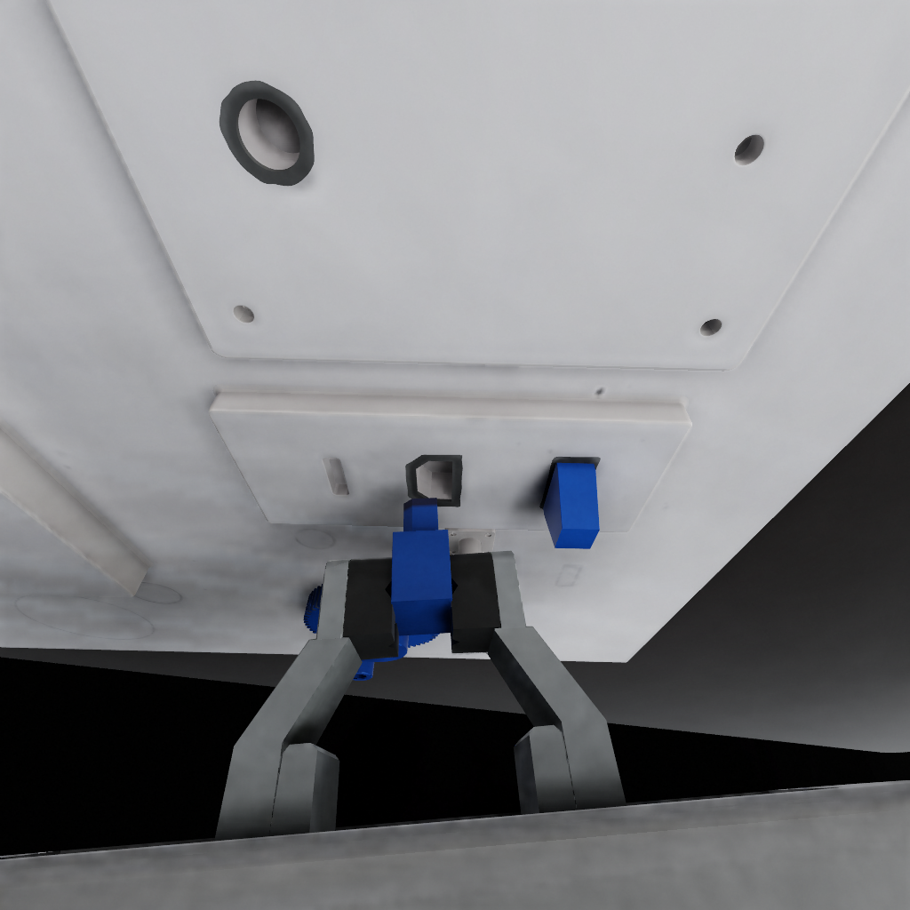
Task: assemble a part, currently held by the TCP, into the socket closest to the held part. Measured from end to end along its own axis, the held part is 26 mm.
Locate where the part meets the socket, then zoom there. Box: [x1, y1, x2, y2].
[300, 430, 570, 700]
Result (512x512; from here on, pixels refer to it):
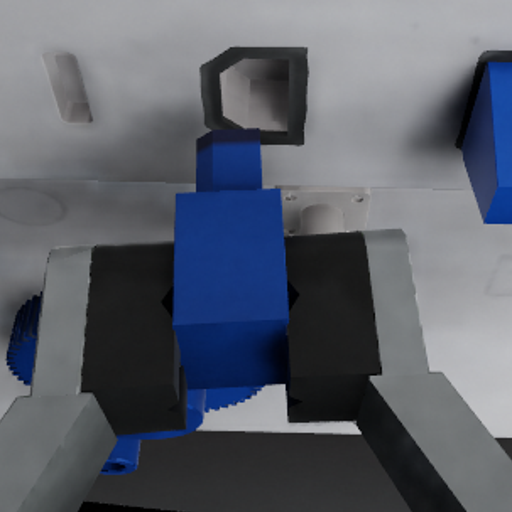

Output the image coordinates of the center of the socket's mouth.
(254, 98)

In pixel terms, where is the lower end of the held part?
(229, 163)

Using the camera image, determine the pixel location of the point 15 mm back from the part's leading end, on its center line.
(232, 268)

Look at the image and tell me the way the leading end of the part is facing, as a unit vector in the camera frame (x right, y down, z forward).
[-0.07, -0.77, 0.64]

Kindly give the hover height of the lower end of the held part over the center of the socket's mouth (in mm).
13

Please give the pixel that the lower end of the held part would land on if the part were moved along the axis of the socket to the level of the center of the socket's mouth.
(236, 85)

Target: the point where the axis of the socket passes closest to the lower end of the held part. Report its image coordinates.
(250, 176)

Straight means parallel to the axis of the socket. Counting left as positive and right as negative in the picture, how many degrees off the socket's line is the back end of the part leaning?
-5°

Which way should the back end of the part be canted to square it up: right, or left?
It should be canted left.

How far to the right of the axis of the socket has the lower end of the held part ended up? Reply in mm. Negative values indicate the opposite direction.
-3

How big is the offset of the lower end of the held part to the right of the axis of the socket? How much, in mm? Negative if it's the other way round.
-3

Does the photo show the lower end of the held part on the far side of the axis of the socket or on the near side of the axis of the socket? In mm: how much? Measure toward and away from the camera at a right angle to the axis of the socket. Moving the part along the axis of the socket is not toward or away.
3 mm to the near side

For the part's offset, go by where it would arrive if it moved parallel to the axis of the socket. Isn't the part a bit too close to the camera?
Yes
